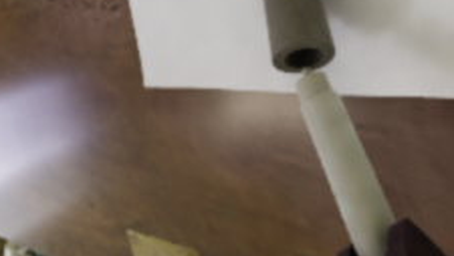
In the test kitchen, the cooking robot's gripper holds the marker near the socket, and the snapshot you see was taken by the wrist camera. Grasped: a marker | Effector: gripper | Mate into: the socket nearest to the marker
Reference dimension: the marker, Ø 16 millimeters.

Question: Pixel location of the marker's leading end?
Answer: (305, 67)
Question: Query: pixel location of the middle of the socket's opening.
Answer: (304, 58)
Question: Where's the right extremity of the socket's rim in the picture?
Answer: (323, 54)
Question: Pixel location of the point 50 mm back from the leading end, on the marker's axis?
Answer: (355, 187)
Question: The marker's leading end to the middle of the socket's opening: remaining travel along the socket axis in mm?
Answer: 3.2 mm
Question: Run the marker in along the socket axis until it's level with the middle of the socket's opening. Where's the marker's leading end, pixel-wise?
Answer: (304, 61)
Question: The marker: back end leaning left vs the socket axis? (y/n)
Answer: no
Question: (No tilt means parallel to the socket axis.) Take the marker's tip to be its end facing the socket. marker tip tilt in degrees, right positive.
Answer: -11
